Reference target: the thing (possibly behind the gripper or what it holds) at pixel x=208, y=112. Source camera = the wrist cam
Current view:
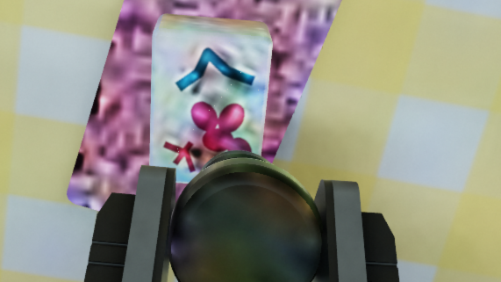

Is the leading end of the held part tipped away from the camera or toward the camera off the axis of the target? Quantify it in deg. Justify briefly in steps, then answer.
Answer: If it were straight, the held part would be seen about 25° from end-on
It's seen about 20° from end-on
Its rear end leans 25 - 20 = 5° toward the camera, so its leading end points away from the camera
=> Away, 5°

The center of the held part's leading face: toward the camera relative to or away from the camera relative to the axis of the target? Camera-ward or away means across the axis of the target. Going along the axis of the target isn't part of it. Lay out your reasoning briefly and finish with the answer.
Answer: Leading end at [240, 193], target at [208, 112]
Gap along the axis ≈ 31.5 mm
Pushed straight on, it lands at [236, 142]
Its miss has a component of 31.0 px away from the camera
Scale that way ≈ 3.57 px/mm
Offset = 31.0 / 3.57 = 8.7 mm
=> Away
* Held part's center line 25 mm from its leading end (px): [243, 237]
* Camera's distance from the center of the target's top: 18.9 cm
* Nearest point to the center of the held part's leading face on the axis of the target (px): [206, 158]
